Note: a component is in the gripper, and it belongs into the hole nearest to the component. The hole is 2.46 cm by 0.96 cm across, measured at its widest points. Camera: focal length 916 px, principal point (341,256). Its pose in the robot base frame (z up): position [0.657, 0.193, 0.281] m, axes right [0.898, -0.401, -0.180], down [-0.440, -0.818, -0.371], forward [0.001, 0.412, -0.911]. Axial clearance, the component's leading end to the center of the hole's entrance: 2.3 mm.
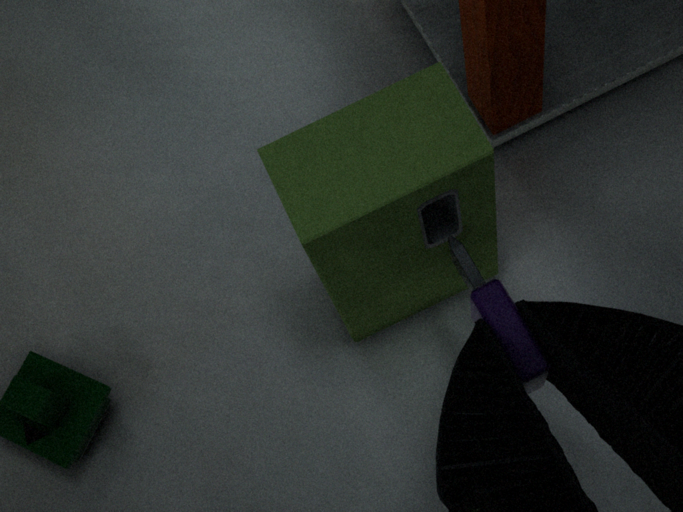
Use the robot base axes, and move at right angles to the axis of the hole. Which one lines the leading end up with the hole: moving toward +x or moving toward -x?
-x

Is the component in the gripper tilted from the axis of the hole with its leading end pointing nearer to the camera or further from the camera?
Nearer

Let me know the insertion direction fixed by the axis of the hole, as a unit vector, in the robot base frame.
[0.00, 1.00, 0.00]

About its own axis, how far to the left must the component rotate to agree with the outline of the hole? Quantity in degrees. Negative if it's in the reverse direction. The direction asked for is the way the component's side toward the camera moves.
-1

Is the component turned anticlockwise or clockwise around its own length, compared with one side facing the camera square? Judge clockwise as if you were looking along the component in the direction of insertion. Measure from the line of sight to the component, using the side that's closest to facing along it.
Clockwise

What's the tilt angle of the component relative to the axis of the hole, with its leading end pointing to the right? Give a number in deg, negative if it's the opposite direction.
-2

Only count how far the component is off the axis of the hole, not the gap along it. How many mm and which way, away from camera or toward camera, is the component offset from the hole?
10 mm away from the camera.

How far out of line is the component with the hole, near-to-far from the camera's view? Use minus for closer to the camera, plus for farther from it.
+10 mm
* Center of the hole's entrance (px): (440,220)
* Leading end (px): (450,240)
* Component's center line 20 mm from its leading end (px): (486,302)
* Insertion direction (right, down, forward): [-0.40, -0.82, 0.41]
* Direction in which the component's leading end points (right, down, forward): [-0.45, -0.83, 0.34]
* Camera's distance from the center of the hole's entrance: 24.3 cm
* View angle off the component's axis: 73 degrees
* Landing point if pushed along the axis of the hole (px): (446,233)
